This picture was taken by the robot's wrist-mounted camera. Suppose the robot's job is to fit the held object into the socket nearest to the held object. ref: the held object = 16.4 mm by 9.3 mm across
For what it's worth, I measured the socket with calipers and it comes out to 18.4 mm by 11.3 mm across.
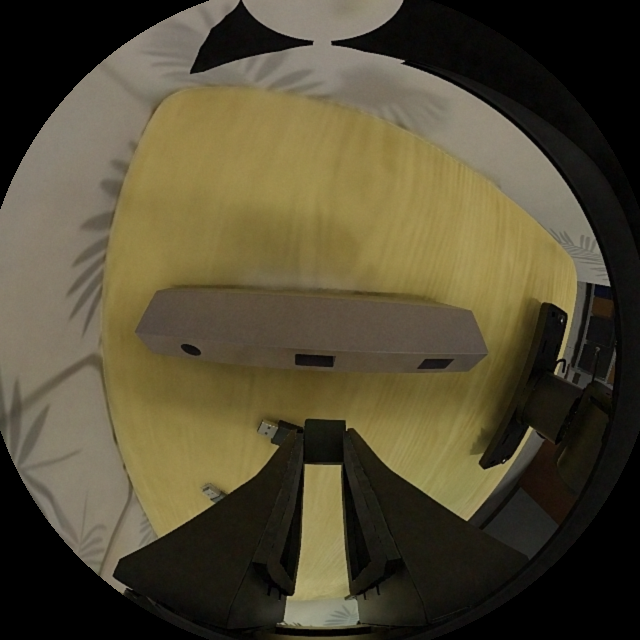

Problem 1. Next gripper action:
Swing the held object's tail end 5° away from the viewer, pivoting on its leading end. Turn it 5° anticlockwise, as seen from its tail end. Move the held object 5 mm to the left. Then push it straight in.

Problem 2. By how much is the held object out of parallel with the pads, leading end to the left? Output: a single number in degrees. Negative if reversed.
0

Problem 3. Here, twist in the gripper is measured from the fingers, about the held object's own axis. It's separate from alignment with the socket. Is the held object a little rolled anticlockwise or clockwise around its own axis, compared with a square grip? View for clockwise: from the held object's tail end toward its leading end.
clockwise

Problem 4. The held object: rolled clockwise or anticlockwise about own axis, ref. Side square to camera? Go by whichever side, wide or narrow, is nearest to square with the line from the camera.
clockwise

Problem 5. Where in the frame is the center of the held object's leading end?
(323, 422)

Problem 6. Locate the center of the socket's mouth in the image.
(314, 360)

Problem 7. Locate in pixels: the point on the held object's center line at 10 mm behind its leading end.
(323, 445)

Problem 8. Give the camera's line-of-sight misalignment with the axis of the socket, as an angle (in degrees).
62

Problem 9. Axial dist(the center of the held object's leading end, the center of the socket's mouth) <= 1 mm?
no

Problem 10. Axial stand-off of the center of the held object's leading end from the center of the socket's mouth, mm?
29 mm

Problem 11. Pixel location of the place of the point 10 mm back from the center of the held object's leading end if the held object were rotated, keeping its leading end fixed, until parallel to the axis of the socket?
(323, 445)

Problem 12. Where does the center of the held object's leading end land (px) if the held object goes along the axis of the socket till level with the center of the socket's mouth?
(324, 361)

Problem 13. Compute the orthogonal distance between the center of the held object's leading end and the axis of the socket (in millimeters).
5
